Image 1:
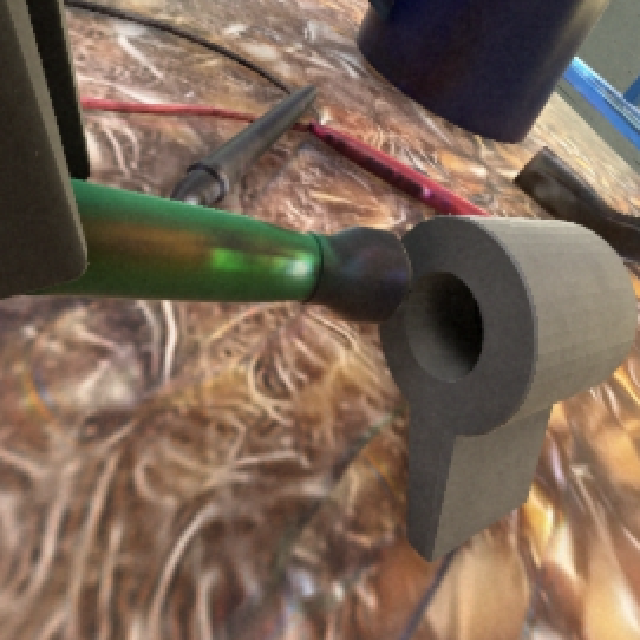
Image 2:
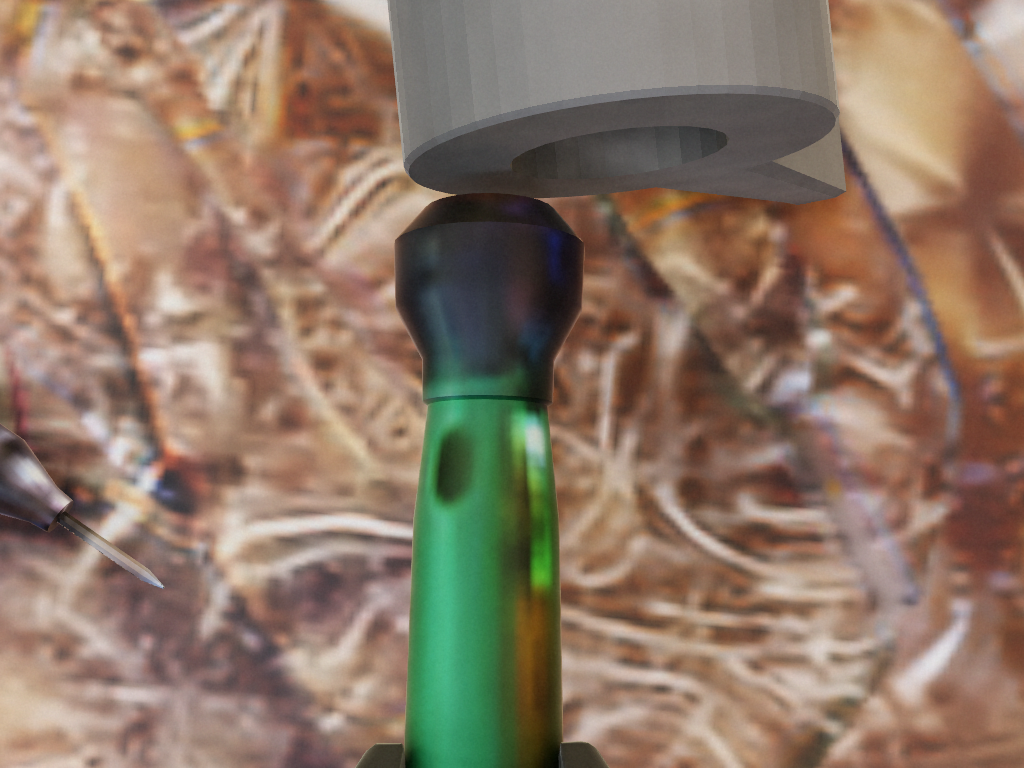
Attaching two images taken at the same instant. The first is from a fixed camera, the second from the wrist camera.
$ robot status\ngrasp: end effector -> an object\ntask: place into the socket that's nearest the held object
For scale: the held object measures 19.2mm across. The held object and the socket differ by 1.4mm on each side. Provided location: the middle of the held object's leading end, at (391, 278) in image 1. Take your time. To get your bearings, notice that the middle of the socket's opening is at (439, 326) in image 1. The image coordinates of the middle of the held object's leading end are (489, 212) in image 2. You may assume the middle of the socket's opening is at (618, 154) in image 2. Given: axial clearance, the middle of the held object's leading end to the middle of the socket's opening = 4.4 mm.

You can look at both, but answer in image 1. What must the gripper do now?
Tilt the object's tail end 8.7° down in the image, pivoting on its leading end. Shift the object 0.0108 m down in the image and 0.0083 m toward the camera. Then slide it straight in.

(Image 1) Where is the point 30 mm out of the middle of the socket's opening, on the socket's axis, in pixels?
(300, 350)

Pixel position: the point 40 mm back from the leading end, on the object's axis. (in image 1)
(180, 252)

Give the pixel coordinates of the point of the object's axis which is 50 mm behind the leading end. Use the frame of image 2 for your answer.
(484, 717)

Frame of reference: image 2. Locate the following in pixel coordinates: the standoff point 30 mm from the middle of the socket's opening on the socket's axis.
(648, 448)

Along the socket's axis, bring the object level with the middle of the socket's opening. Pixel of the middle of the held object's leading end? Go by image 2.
(485, 168)

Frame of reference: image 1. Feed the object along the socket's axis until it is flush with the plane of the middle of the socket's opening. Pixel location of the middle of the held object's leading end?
(407, 277)
